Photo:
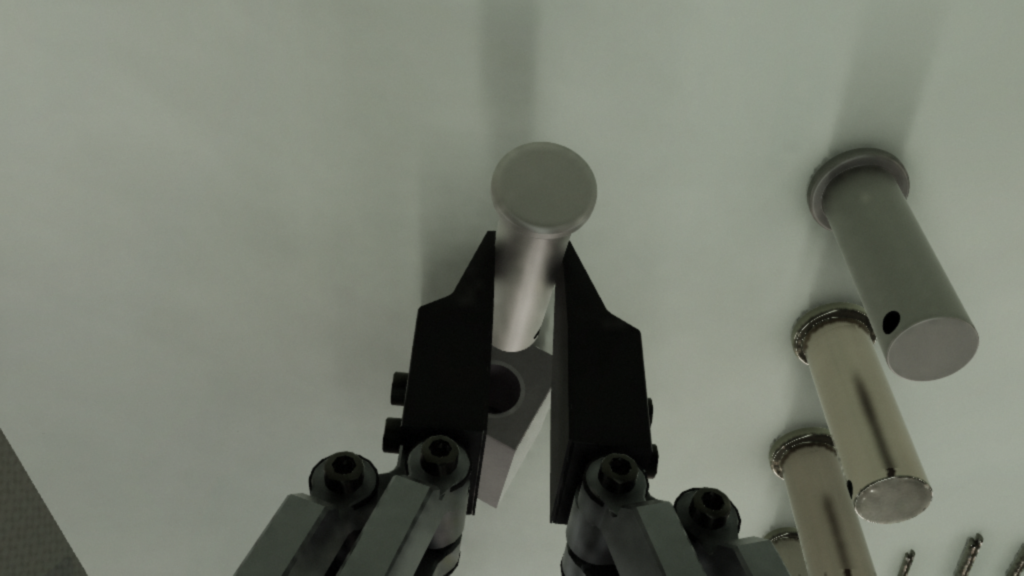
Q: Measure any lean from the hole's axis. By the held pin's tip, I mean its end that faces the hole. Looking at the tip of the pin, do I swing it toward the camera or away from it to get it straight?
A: Toward
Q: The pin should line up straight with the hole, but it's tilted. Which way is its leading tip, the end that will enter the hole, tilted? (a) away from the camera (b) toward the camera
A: a
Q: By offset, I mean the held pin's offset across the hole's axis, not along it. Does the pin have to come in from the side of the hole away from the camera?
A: Yes
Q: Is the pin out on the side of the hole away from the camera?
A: Yes
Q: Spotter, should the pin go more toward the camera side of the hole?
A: Yes
